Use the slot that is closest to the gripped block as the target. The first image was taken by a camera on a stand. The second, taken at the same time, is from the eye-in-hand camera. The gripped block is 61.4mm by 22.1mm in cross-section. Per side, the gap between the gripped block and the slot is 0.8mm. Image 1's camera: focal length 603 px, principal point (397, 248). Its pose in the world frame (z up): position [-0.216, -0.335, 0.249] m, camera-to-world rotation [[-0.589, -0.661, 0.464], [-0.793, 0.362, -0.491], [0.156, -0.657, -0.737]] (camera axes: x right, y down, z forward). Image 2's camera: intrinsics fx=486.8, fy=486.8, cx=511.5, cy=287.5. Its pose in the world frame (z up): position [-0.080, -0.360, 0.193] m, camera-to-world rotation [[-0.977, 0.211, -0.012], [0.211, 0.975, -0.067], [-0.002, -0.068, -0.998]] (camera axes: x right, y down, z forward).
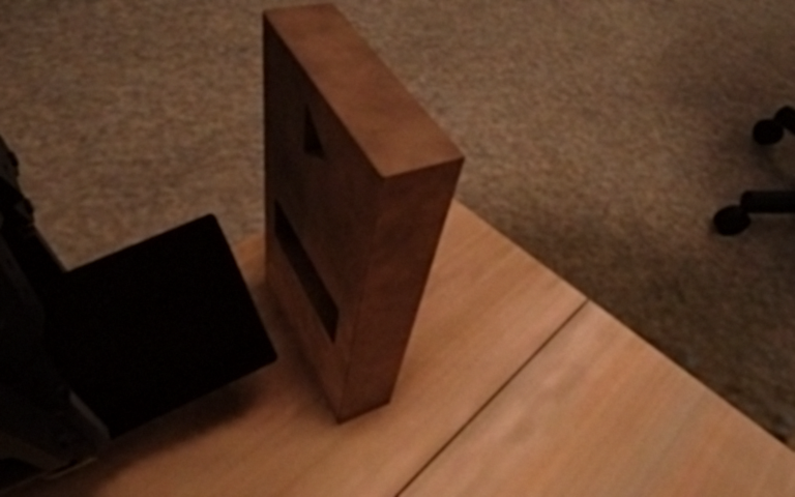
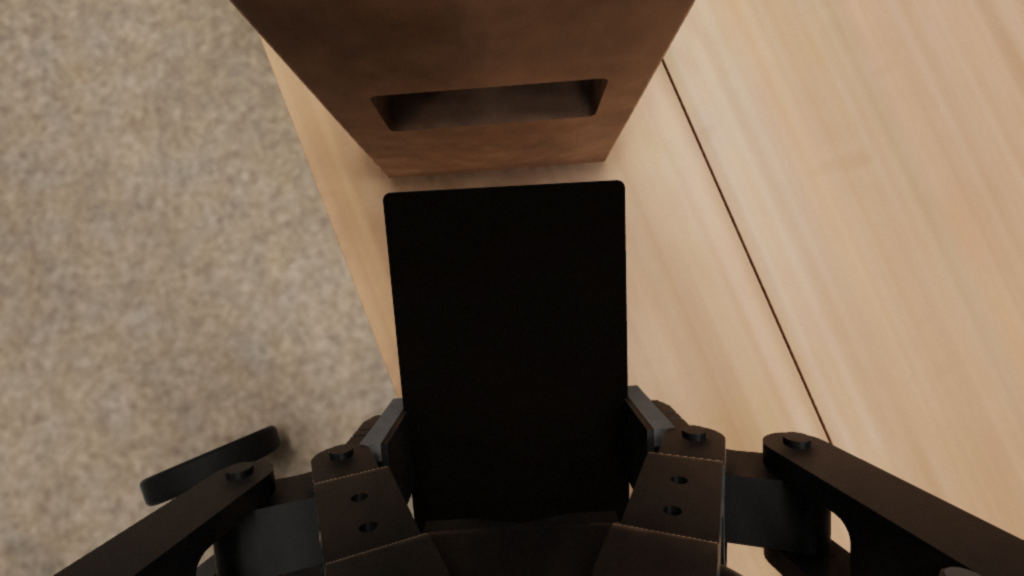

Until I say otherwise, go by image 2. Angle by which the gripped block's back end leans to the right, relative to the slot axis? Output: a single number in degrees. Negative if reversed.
-1

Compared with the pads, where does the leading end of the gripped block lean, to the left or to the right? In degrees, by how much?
0 degrees

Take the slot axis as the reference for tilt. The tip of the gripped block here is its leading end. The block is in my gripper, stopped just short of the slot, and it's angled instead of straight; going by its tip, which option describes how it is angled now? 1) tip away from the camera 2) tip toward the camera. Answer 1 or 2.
2

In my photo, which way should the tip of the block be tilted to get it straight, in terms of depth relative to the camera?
Away from the camera

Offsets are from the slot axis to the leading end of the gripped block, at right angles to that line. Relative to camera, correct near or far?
Far

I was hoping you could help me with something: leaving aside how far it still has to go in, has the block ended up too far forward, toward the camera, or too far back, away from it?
forward
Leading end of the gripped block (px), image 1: (245, 283)
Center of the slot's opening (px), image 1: (303, 268)
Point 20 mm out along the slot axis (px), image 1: (255, 283)
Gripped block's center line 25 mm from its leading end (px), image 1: (181, 311)
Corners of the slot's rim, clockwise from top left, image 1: (274, 196), (339, 310), (334, 346), (274, 235)
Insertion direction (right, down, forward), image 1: [0.87, -0.27, 0.42]
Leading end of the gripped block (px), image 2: (503, 187)
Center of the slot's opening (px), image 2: (491, 107)
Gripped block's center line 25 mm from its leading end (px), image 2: (508, 278)
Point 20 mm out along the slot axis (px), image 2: (496, 176)
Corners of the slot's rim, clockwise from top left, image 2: (368, 96), (609, 77), (594, 116), (391, 131)
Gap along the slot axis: 24.7 mm
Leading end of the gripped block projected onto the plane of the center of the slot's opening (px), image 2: (496, 99)
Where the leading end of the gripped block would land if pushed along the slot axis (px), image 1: (306, 264)

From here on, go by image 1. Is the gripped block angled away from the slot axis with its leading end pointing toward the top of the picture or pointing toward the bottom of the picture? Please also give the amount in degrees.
7 degrees up

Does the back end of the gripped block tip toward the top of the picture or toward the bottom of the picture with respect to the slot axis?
Down
